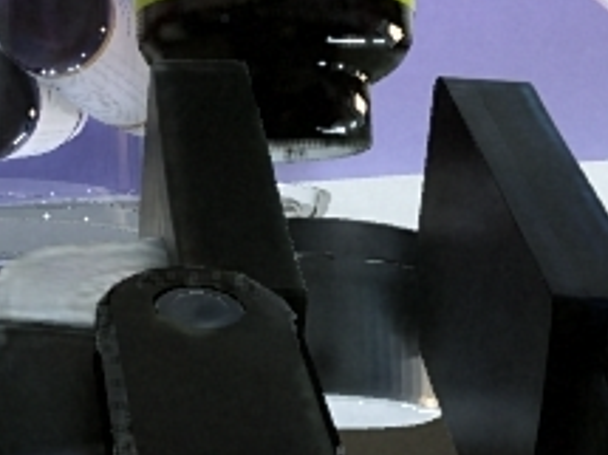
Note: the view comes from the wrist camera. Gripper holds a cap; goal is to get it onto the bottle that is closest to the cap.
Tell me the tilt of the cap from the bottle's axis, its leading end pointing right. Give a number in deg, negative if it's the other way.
1
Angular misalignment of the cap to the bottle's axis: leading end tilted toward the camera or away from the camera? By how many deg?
3° away
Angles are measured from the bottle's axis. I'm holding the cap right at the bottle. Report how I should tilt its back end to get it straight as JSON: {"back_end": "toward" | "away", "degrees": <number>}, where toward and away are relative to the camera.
{"back_end": "away", "degrees": 3}
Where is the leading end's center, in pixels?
[308, 242]
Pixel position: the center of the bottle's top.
[275, 146]
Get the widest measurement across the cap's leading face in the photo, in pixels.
265
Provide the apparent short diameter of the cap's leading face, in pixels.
50
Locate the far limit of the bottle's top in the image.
[276, 163]
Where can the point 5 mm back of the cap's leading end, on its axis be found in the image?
[308, 303]
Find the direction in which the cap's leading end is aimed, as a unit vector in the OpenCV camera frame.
[0.06, -0.94, 0.33]
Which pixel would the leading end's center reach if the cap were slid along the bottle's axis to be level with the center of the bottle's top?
[305, 141]
